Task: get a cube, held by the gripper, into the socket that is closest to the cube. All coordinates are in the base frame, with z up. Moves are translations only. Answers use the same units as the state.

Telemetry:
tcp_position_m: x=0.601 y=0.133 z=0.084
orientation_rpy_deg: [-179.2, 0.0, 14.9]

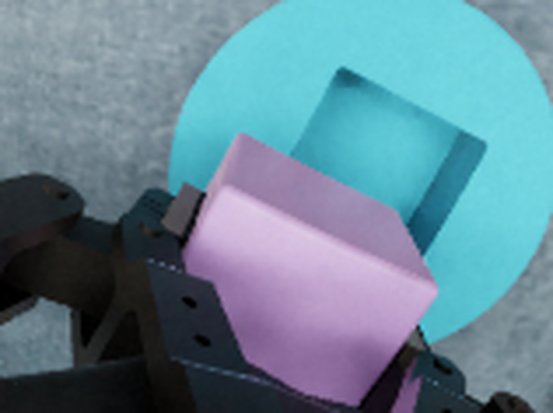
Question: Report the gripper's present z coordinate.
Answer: 0.084

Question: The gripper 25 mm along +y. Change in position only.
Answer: x=0.000 y=0.025 z=0.000
